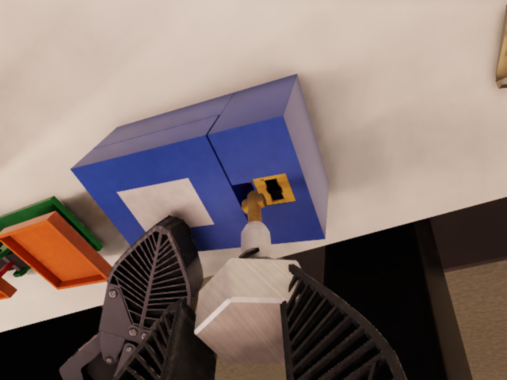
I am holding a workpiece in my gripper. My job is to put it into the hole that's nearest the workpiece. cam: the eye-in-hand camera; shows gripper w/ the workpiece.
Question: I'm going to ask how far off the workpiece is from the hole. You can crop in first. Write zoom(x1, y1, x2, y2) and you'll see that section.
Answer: zoom(210, 140, 350, 280)
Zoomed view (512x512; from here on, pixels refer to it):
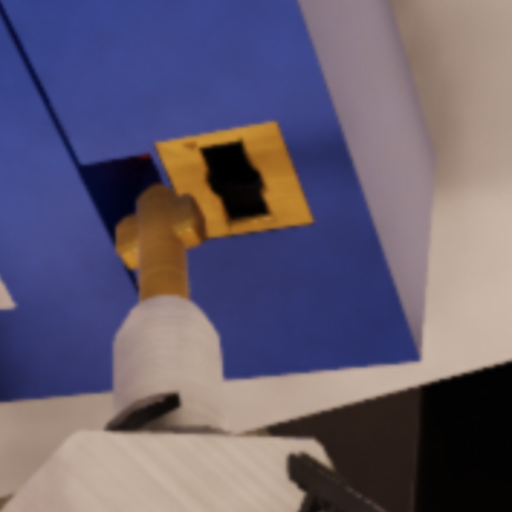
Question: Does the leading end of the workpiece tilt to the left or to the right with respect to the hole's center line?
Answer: Left
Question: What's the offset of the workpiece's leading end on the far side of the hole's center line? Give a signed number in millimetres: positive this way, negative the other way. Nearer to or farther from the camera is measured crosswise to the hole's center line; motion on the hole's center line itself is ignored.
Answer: -2.9
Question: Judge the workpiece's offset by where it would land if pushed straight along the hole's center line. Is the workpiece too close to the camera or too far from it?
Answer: Too close
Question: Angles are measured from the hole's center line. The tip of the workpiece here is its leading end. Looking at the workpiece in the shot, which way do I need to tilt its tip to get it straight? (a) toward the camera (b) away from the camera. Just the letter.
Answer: a
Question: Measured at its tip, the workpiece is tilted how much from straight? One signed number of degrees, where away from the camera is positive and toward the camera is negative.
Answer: +5°
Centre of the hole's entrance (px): x=234, y=183
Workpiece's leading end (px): x=158, y=191
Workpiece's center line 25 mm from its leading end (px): x=165, y=322
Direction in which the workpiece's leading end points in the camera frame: [-0.03, -0.60, 0.80]
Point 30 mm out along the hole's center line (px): x=192, y=336
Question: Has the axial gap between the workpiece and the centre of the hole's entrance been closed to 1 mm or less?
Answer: No
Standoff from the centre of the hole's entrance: 9.7 mm
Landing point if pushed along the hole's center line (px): x=174, y=147
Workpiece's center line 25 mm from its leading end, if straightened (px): x=112, y=324
